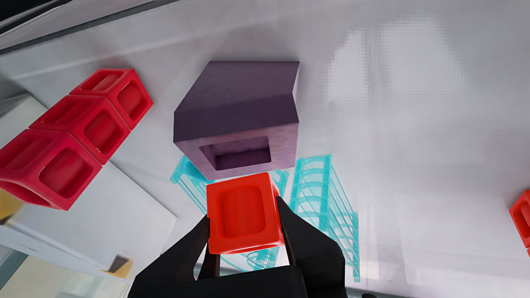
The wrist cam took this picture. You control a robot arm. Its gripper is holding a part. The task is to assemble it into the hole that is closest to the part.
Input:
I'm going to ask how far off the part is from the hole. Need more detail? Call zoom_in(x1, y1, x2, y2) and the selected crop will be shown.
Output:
zoom_in(130, 88, 340, 298)
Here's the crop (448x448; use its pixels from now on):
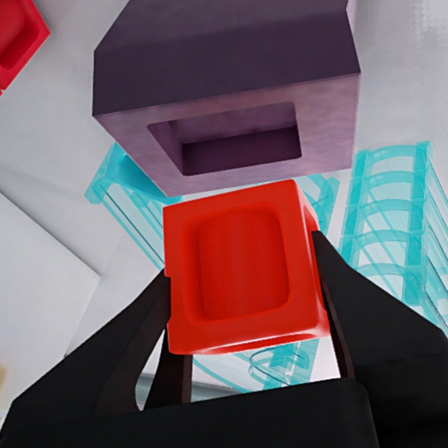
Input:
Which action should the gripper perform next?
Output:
Twist the part 7 degrees clockwise, as seen from its rear end. Move the part 0.002 m left and 0.002 m toward the camera. Then guide it straight in.
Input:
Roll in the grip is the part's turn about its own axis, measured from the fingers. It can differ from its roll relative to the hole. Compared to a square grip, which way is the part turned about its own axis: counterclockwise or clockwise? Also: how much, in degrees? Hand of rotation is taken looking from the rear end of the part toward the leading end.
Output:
Counterclockwise, 7 degrees
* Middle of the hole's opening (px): (232, 143)
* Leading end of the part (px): (245, 208)
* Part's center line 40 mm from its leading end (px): (260, 329)
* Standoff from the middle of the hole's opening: 0.025 m
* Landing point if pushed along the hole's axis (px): (238, 145)
